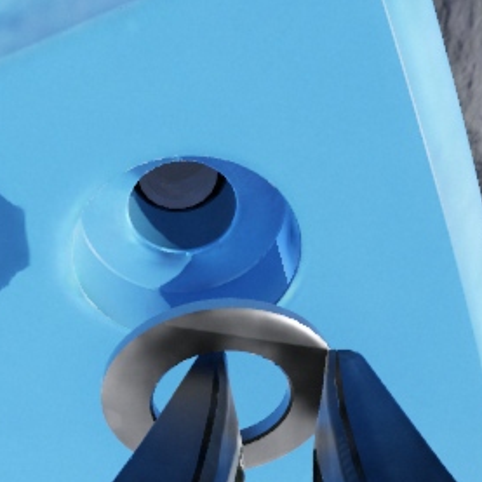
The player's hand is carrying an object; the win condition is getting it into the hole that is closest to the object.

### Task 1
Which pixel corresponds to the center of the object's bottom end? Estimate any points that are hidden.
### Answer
(219, 387)
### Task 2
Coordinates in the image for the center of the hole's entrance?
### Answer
(187, 257)
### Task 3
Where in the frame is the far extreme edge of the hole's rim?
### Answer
(197, 341)
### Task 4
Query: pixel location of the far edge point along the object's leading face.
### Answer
(228, 460)
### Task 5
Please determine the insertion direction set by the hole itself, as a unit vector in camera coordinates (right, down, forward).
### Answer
[-0.13, -0.49, 0.86]
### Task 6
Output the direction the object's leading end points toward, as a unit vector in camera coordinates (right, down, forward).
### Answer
[-0.13, -0.48, 0.87]
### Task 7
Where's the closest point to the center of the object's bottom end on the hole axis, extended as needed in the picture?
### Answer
(205, 436)
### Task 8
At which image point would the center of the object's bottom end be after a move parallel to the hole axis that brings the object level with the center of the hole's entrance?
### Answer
(197, 211)
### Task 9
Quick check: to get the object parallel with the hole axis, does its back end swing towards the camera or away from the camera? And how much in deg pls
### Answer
0.5 degrees away
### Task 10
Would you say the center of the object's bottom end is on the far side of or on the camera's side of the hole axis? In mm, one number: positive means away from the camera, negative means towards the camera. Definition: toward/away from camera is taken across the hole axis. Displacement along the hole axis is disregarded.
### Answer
-9
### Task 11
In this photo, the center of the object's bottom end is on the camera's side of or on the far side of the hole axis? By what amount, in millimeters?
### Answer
9 mm to the camera's side
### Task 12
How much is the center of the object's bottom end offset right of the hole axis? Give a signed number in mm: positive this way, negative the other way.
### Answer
3
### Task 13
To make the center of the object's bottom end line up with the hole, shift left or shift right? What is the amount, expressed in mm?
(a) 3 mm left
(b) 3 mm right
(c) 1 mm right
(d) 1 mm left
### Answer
a
